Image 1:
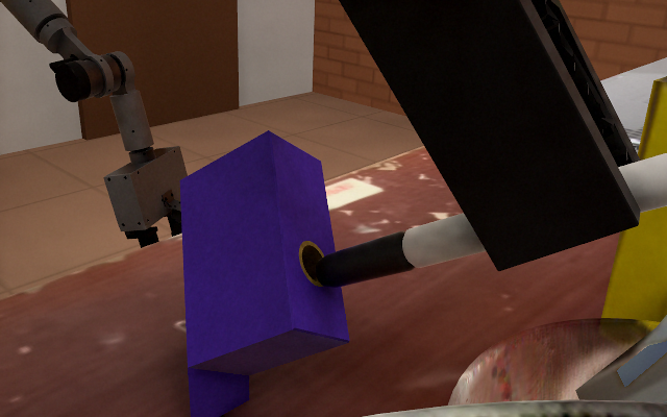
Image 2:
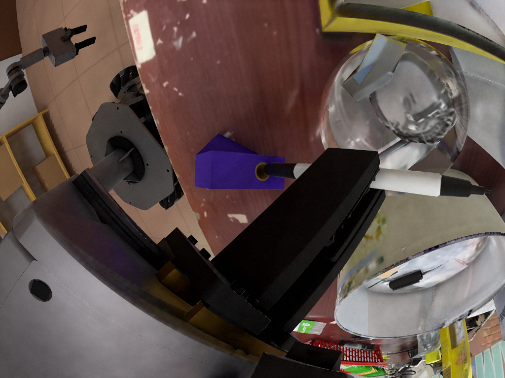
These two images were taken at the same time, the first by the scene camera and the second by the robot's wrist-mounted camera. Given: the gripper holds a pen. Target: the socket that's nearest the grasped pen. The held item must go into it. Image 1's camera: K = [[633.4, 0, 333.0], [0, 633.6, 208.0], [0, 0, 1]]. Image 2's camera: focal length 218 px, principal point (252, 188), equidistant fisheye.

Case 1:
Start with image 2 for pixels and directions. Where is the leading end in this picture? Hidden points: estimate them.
(266, 169)
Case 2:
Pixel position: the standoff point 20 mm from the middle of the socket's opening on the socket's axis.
(280, 171)
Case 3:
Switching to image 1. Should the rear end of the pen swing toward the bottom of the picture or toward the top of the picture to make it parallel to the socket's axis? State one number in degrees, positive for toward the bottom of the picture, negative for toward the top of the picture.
-5
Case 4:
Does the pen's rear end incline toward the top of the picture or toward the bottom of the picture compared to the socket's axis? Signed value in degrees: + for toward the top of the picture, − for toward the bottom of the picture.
-5
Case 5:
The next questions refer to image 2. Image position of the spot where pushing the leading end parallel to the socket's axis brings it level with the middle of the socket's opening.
(266, 169)
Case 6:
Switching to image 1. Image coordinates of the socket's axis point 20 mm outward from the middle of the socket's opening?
(376, 237)
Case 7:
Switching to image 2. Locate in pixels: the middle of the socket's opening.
(262, 171)
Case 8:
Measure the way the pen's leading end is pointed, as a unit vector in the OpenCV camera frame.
[-0.62, -0.11, 0.78]
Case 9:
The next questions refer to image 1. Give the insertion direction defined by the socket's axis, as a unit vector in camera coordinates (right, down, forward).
[-0.80, 0.37, 0.47]
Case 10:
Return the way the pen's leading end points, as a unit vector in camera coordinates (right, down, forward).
[-0.78, 0.27, 0.56]
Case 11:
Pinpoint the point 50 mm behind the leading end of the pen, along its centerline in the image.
(493, 226)
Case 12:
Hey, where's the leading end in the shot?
(322, 273)
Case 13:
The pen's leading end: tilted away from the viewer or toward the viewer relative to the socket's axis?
away
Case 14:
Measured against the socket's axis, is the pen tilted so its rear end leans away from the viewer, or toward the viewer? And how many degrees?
toward, 6 degrees
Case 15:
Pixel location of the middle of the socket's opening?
(314, 263)
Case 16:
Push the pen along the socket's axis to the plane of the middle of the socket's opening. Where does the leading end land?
(319, 274)
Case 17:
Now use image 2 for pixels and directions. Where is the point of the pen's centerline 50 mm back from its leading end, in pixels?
(327, 173)
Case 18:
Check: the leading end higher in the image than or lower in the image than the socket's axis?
higher
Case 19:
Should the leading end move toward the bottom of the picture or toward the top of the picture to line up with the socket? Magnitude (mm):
down, 1.7 mm
